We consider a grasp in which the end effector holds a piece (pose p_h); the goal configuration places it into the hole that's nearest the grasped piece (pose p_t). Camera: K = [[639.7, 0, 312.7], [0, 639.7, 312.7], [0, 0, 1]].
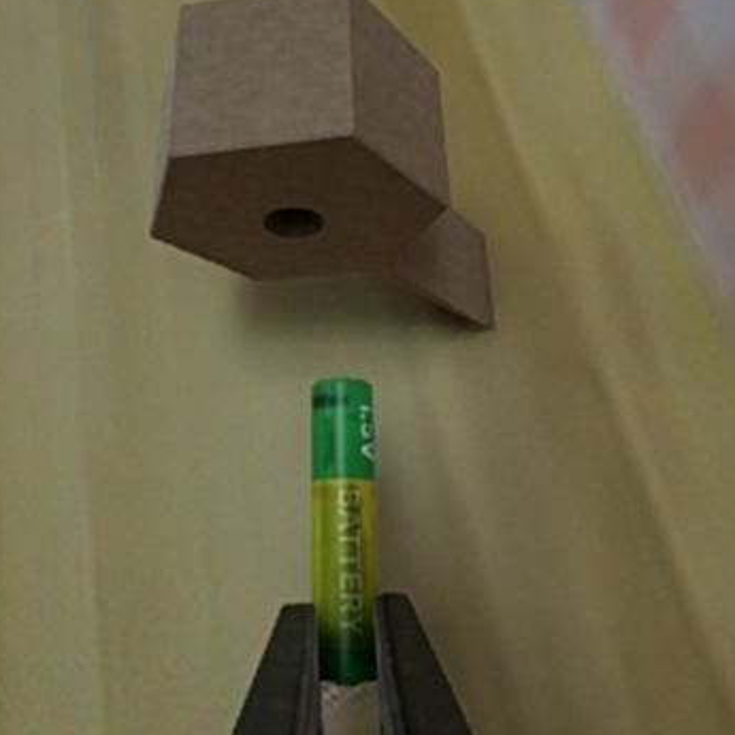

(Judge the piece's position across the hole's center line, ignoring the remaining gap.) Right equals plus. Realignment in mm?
-8.0 mm
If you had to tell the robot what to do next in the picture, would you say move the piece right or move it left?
I'd say move it left.
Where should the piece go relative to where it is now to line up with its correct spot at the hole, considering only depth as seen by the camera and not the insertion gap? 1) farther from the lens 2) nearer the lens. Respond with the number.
2
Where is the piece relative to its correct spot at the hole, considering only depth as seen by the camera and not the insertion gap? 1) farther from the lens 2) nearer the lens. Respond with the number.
1
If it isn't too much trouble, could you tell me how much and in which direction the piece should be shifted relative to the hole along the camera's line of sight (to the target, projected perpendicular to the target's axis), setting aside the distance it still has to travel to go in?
1.7 mm toward the camera
